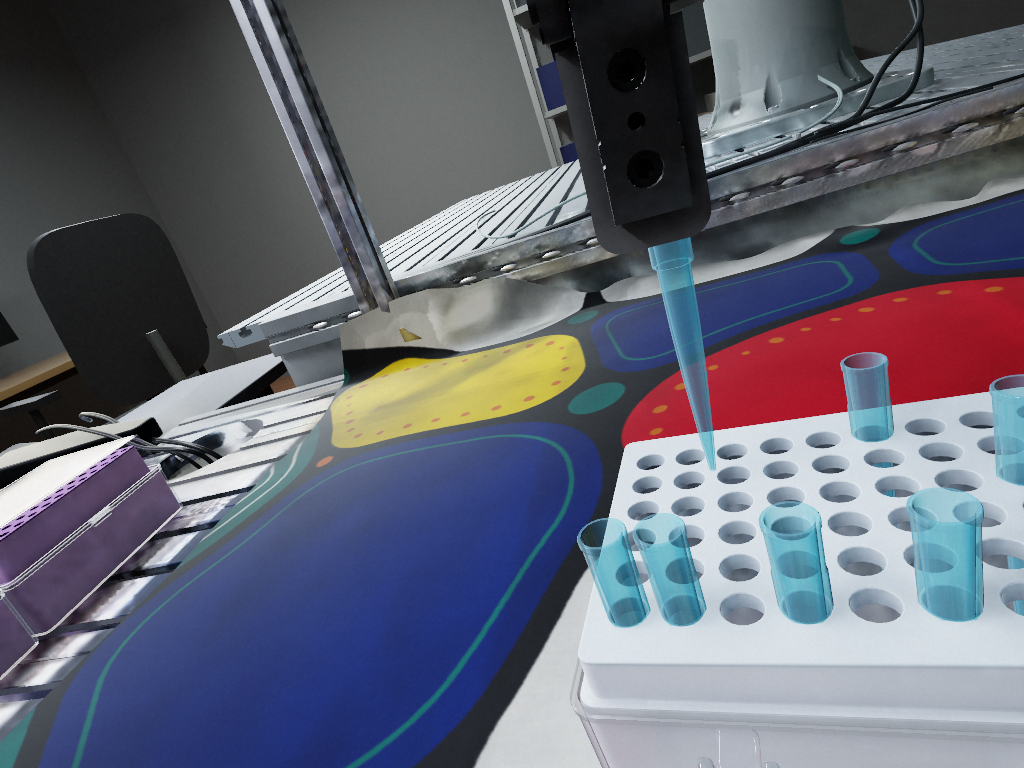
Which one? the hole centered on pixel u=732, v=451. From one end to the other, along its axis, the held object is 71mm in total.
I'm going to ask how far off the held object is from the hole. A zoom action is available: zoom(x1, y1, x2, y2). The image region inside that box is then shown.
zoom(620, 360, 830, 570)
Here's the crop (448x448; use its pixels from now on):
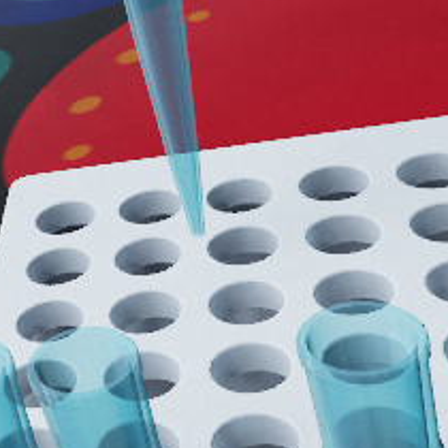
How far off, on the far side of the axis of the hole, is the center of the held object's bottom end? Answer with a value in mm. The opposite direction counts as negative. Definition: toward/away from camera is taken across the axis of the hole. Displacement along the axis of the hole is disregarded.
-9.6
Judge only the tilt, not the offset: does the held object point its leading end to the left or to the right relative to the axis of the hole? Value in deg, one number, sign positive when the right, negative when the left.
-2
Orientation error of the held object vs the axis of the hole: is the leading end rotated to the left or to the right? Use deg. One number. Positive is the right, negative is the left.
-2
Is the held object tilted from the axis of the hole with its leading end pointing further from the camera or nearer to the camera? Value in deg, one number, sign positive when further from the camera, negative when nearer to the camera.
-1
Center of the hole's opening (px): [239, 194]
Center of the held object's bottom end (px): [198, 234]
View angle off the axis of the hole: 58°
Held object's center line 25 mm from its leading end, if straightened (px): [150, 40]
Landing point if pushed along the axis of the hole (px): [201, 246]
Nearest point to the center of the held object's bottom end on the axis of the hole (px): [236, 181]
